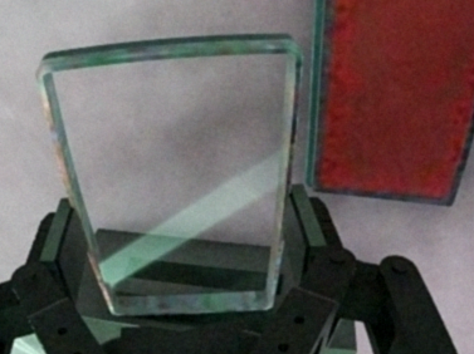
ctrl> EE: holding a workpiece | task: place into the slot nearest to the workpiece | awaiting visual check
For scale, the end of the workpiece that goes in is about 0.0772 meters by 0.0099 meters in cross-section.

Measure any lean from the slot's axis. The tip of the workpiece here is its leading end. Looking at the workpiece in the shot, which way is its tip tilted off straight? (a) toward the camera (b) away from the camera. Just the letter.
b

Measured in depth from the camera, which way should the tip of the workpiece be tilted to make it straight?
Toward the camera

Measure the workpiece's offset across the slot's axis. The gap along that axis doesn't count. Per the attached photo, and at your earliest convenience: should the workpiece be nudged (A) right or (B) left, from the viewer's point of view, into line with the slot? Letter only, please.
A

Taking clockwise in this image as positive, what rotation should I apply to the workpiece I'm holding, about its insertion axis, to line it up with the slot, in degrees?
+12°

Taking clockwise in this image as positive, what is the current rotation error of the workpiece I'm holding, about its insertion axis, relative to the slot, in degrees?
-12°

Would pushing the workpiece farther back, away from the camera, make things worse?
Yes
